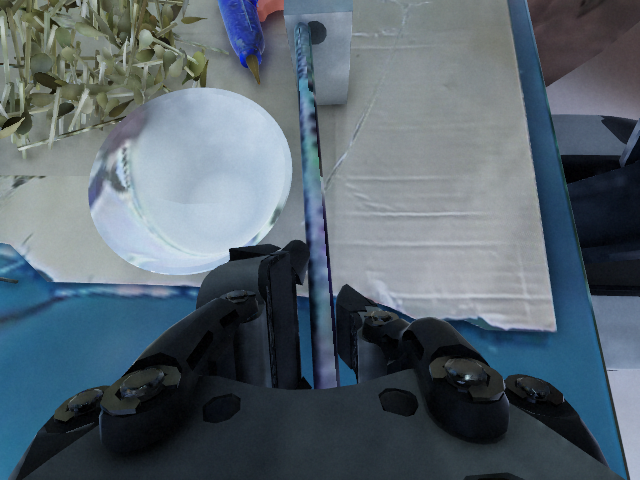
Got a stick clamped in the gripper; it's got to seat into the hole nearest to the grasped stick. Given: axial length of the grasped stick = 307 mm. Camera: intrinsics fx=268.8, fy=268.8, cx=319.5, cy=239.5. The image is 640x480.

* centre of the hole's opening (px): (314, 33)
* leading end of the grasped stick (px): (302, 30)
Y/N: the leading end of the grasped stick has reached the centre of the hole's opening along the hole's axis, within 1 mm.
yes
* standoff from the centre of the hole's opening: 0.7 mm
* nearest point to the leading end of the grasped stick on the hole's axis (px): (314, 34)
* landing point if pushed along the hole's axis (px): (302, 29)
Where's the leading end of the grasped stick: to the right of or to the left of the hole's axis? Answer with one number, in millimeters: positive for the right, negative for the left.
-7.6
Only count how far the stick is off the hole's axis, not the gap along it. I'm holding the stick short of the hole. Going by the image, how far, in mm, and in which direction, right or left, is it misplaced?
7.6 mm, left
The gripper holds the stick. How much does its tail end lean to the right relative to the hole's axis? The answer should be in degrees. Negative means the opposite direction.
+3.6
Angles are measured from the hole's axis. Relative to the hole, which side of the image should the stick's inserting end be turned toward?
Right
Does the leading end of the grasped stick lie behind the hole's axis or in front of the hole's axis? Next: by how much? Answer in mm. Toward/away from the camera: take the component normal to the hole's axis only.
1.9 mm in front
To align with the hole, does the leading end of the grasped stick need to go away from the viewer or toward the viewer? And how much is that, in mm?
1.9 mm away
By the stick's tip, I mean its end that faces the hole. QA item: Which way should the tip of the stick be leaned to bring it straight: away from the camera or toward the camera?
The tip should be leaned 2.5° toward the camera.
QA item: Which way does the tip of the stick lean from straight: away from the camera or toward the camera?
The tip leans 2.5° away from the camera.
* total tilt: 4.4°
